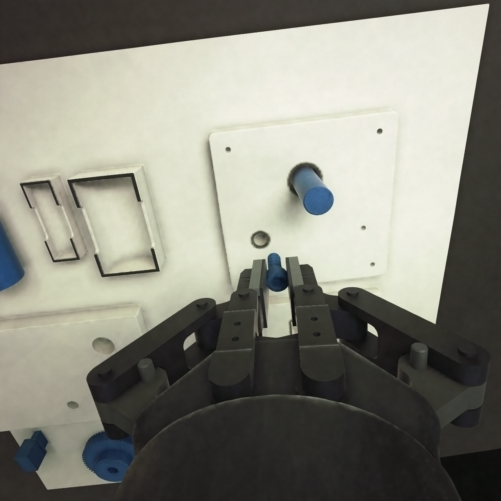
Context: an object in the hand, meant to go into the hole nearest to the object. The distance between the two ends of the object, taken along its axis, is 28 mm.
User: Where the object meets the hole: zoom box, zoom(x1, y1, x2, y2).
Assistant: zoom(220, 200, 320, 300)
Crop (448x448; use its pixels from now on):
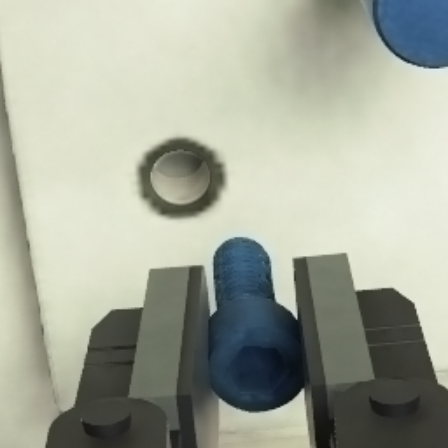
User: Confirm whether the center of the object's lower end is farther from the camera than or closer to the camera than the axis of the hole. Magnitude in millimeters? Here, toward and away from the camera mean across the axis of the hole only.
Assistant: farther, 3 mm
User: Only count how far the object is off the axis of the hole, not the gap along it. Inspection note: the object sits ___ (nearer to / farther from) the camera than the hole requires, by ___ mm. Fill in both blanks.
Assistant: Farther from, 3 mm
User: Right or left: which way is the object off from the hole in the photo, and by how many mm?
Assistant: Right, 6 mm
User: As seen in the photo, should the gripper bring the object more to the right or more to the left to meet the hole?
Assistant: It should bring it more to the left.
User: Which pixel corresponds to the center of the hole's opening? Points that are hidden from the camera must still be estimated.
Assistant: [180, 179]
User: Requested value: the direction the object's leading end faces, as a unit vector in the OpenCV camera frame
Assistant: [-0.01, -0.45, 0.89]
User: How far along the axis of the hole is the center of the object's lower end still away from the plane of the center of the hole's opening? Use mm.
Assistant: 23 mm
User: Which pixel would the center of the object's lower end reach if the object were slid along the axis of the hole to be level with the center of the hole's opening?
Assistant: [226, 188]
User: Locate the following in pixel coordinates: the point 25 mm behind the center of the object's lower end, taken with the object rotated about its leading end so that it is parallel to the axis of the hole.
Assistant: [261, 358]
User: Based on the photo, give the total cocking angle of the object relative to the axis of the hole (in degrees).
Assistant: 1°
